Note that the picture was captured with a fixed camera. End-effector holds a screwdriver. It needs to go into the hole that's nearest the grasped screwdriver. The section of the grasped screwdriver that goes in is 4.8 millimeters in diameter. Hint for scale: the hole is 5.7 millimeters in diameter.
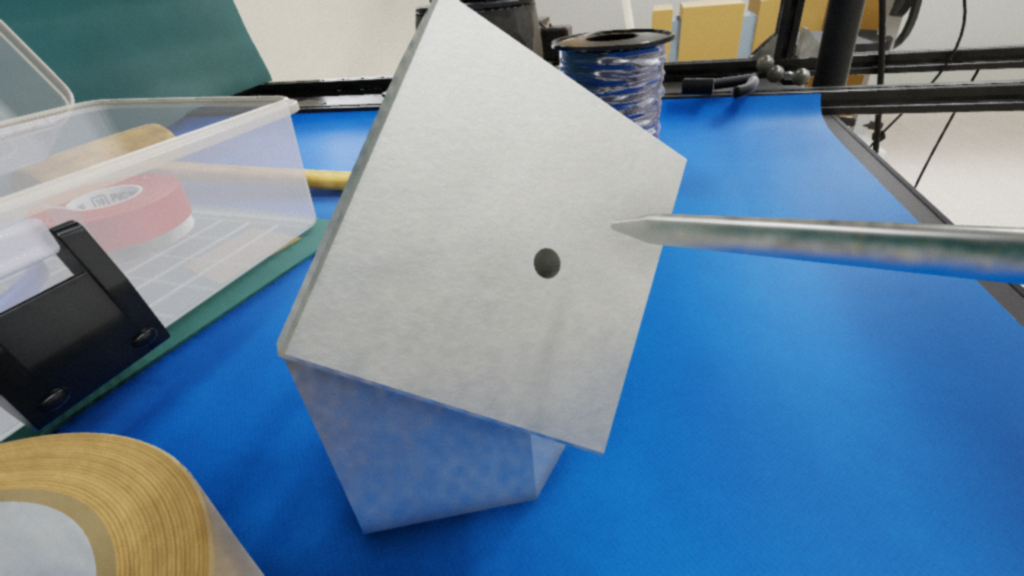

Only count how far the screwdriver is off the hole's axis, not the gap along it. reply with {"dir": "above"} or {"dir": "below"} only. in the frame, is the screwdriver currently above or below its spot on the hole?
{"dir": "above"}
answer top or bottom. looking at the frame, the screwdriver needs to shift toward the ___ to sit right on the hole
bottom
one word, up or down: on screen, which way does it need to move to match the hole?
down
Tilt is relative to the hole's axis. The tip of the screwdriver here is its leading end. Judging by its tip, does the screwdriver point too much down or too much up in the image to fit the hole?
up
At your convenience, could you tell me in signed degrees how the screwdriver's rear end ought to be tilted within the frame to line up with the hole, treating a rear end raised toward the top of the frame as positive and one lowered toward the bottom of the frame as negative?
+12°
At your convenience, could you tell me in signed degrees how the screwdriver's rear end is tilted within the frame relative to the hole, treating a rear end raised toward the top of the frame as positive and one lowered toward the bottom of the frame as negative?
-12°
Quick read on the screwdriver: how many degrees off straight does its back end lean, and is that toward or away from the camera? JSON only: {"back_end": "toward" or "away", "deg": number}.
{"back_end": "away", "deg": 2}
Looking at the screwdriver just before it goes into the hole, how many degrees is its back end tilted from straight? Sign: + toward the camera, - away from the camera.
-2°
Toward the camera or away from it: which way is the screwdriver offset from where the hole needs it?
Away
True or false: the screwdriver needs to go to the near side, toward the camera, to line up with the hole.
True
